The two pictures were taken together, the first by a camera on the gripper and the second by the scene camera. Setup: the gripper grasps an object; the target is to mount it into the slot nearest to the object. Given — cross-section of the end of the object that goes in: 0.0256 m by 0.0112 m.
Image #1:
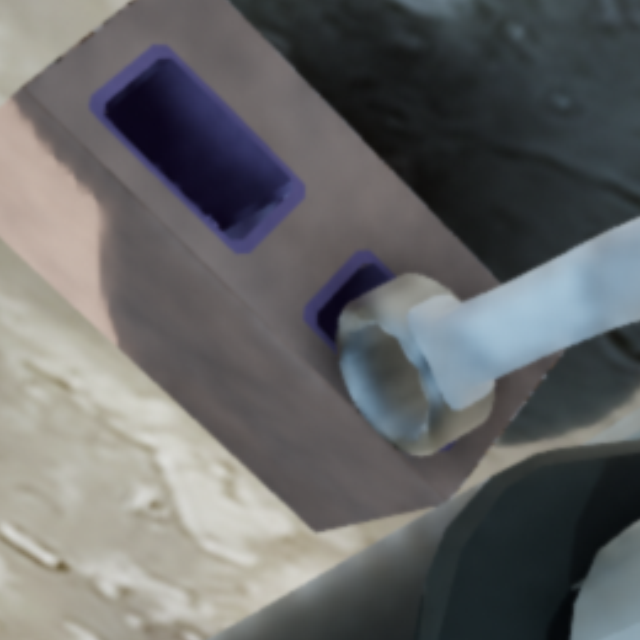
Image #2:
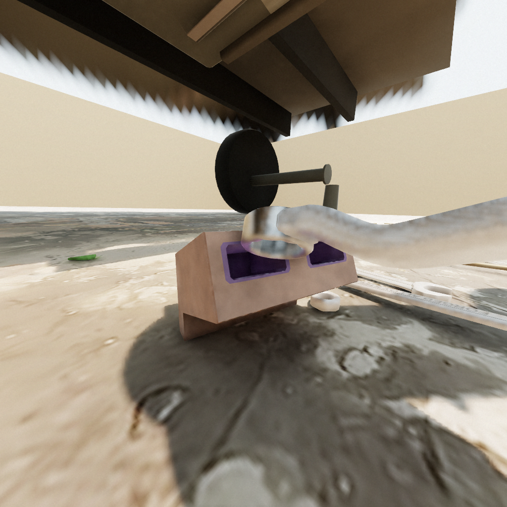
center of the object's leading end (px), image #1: [376, 377]
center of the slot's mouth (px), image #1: [403, 350]
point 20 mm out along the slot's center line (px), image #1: [464, 327]
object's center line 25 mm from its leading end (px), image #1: [455, 350]
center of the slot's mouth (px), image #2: [258, 258]
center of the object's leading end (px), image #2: [258, 243]
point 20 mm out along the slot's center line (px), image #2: [292, 250]
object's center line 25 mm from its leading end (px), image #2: [301, 227]
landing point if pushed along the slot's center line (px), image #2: [257, 243]
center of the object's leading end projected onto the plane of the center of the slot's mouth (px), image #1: [375, 377]
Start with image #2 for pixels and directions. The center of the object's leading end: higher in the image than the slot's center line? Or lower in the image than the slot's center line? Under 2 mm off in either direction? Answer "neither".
higher
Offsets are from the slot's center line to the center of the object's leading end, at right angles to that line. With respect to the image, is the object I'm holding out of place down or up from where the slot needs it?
up
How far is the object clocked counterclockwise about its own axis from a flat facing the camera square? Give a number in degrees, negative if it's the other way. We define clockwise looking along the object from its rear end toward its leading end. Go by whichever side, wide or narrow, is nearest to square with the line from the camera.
-33
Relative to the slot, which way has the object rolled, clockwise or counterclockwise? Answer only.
clockwise
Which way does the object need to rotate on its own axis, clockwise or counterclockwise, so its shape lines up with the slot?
counterclockwise
